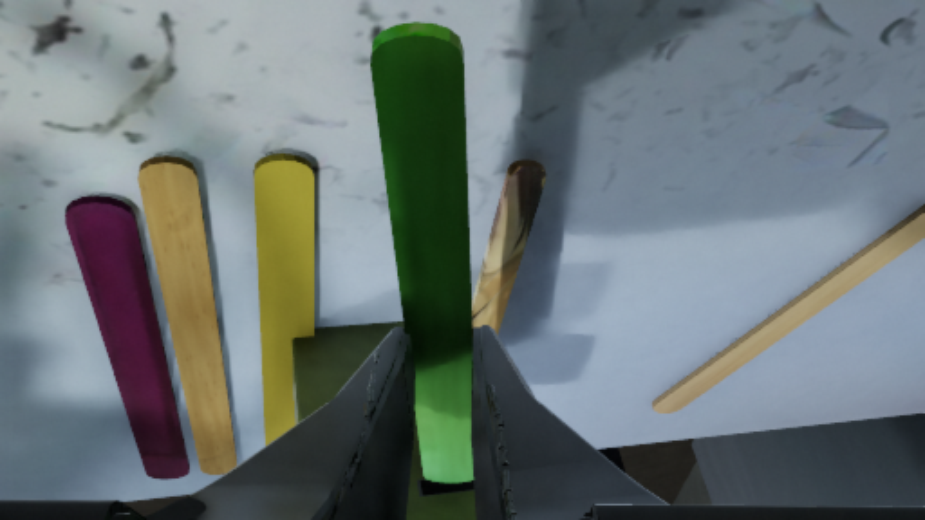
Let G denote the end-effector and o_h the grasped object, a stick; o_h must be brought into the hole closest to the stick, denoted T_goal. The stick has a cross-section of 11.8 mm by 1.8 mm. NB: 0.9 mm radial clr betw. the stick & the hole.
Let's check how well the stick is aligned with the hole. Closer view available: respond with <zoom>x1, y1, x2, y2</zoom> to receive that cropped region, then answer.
<zoom>330, 330, 520, 520</zoom>
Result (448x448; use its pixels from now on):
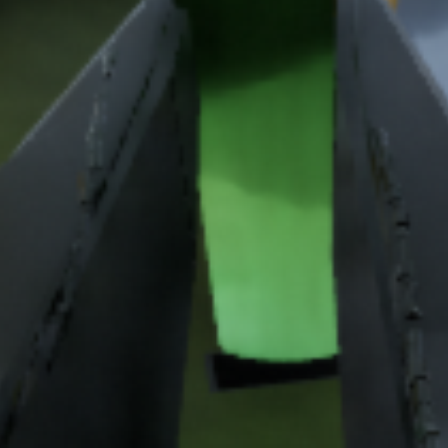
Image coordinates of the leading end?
[284, 351]
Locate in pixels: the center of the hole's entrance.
[284, 364]
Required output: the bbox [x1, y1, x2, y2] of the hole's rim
[211, 338, 356, 390]
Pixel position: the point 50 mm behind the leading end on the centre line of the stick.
[267, 129]
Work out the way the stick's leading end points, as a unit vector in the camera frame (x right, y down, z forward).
[0.01, 0.54, 0.84]
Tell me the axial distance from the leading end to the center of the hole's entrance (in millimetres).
3.8 mm
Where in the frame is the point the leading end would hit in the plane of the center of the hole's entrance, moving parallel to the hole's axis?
[279, 367]
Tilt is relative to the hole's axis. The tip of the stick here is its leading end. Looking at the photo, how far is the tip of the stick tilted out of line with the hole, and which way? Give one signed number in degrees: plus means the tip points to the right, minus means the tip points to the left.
7°
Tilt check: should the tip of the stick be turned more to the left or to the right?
left
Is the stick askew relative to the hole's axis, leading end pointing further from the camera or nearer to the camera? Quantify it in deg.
further, 7 degrees
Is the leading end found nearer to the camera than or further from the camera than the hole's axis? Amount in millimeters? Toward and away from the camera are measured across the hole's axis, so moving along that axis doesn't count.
nearer, 0.5 mm
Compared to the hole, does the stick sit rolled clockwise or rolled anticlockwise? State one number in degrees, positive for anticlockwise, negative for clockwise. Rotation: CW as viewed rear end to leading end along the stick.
-10
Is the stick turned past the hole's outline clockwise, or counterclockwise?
clockwise
